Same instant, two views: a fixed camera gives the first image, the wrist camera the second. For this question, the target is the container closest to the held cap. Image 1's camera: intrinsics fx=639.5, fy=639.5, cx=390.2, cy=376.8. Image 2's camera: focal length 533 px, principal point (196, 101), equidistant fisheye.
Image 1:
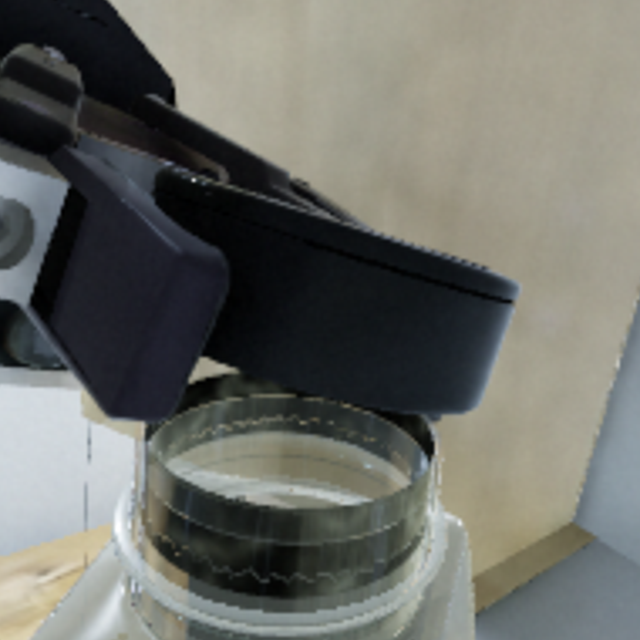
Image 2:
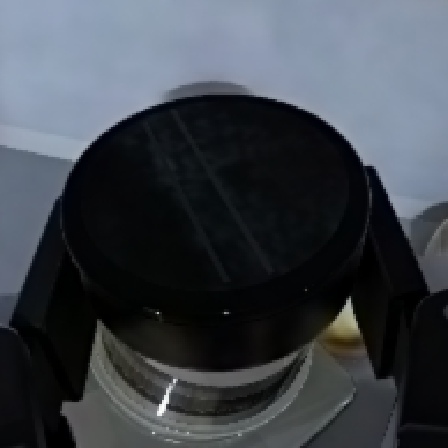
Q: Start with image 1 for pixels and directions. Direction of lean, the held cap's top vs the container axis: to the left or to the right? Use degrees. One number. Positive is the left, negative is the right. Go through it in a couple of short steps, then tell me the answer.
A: Bottom at (312, 348)
10 mm back along its center line: (330, 286)
If it were straight, that would be at (318, 285)
The difference has a component of 12.0 px to the right
At about 6.67 px/mm, that's 12.0 / 6.67 = 1.8 mm
Its top leans asin(1.8 / 10) = 10° that way, so its bottom points to the left
Final answer: -10
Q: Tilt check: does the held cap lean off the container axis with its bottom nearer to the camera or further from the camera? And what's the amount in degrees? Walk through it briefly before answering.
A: Bottom at (312, 348)
10 mm back along its center line: (330, 286)
If it were straight, that would be at (318, 285)
The difference has a component of 2.9 px further from the camera
At about 1.76 px/mm, that's 2.9 / 1.76 = 1.6 mm
Its top leans asin(1.6 / 10) = 9° that way, so its bottom points nearer to the camera
Final answer: Nearer, 9°
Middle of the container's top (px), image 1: (295, 425)
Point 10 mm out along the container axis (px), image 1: (300, 369)
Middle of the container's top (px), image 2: (213, 291)
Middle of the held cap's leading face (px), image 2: (219, 249)
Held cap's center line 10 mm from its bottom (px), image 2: (216, 216)
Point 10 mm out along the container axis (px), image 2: (222, 263)
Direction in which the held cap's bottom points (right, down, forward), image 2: [0.09, 0.82, 0.57]
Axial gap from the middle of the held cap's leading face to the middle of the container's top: 13.6 mm
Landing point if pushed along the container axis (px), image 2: (207, 288)
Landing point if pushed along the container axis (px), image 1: (304, 425)
